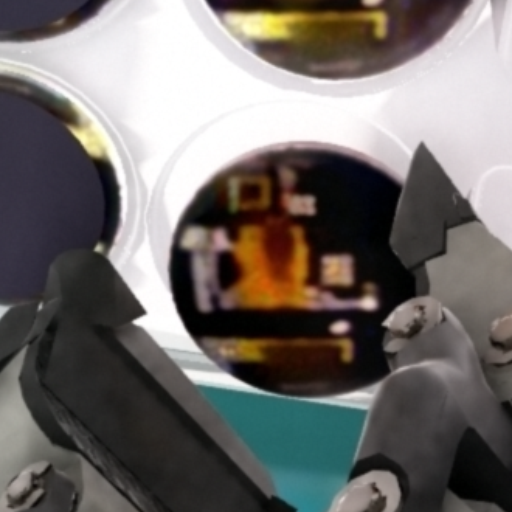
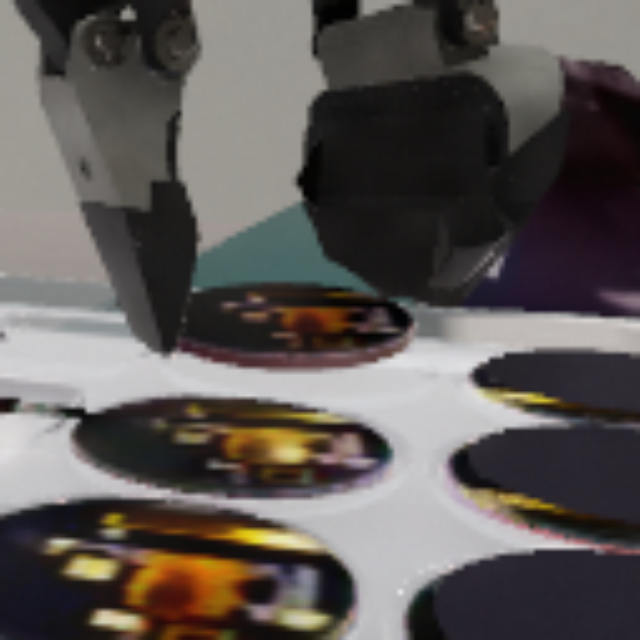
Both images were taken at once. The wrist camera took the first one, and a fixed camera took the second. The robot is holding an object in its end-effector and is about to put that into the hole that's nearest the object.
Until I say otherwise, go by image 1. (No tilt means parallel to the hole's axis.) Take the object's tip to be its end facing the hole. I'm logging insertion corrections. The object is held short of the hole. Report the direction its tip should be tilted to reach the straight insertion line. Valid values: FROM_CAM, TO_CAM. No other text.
TO_CAM

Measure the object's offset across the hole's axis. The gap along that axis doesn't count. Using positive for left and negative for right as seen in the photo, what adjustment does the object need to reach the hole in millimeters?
+2.7 mm

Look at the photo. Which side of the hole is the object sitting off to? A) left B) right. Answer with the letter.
B

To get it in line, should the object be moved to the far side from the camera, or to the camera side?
To the camera side, 3.3 mm.
